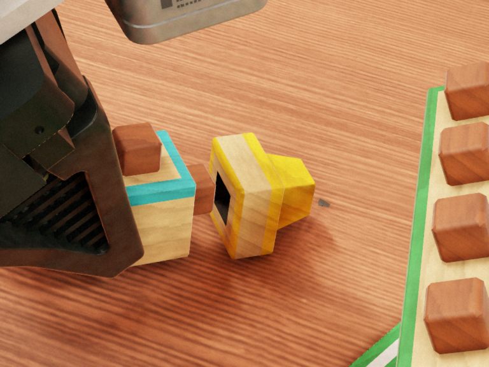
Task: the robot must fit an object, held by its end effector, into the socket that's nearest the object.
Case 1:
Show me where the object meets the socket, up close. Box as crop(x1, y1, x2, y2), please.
crop(110, 90, 290, 270)
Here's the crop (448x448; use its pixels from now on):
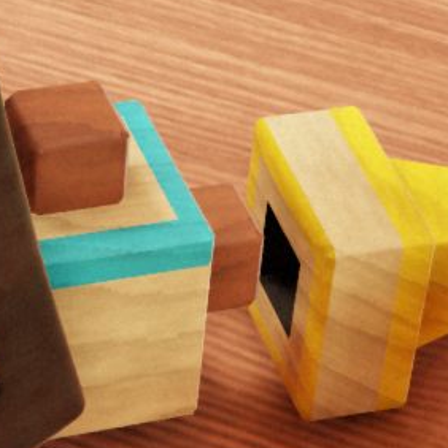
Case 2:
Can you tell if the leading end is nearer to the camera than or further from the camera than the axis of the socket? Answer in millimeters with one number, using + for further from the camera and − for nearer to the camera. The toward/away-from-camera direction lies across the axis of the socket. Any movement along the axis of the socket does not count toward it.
-6.2
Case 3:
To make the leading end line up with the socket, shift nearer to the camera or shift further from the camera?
Further
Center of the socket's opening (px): (278, 270)
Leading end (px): (247, 243)
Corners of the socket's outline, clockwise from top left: (267, 199), (300, 263), (289, 340), (256, 276)
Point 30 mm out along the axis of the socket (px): (70, 299)
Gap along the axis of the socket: 5.9 mm
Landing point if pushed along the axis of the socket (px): (287, 237)
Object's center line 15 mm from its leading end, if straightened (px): (142, 257)
